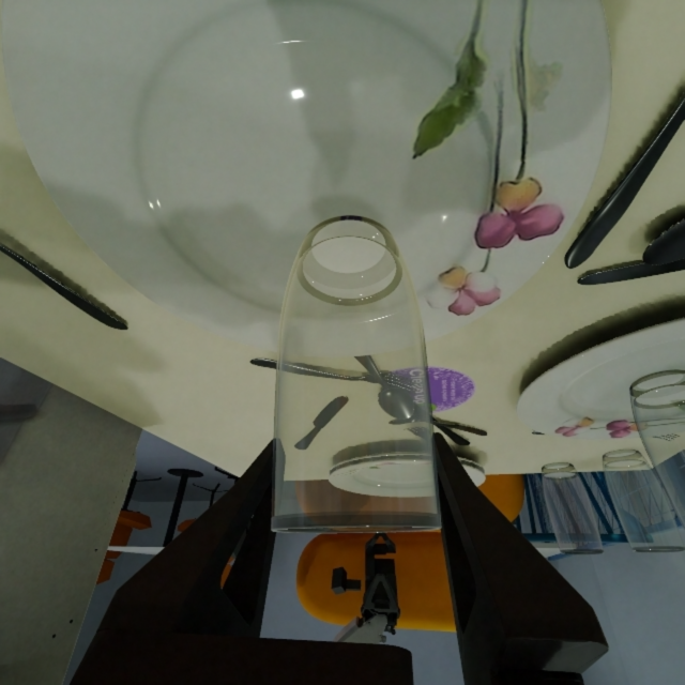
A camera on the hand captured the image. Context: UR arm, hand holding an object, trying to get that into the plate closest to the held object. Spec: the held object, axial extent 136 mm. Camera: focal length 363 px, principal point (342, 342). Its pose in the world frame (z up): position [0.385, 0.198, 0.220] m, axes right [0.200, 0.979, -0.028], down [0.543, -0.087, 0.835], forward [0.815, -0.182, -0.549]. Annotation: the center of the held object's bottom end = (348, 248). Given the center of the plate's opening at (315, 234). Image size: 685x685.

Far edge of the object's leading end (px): (344, 277)
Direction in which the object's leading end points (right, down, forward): [-0.01, -0.87, 0.49]
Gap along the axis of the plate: 9 mm
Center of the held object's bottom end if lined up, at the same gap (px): (314, 245)
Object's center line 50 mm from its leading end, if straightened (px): (346, 322)
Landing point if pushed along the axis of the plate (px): (348, 237)

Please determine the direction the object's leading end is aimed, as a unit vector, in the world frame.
[-0.08, -0.02, -1.00]

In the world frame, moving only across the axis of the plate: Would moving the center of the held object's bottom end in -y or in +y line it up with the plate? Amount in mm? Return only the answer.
-y, 18 mm

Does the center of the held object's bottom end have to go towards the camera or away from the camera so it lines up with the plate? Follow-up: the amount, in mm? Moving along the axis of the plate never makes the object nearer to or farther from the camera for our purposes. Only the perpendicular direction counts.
Towards, 1 mm

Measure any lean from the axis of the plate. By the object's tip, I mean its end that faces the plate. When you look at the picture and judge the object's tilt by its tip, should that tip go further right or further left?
The tip should go further right.

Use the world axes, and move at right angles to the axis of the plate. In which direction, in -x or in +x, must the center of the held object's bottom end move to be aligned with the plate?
-x

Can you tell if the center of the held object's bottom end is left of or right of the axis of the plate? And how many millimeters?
Right, 19 mm

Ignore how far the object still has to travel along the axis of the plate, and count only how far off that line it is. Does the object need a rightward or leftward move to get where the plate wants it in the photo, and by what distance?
Leftward, 19 mm

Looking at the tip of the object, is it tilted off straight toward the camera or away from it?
Toward

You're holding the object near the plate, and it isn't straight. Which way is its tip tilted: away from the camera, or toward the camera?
toward
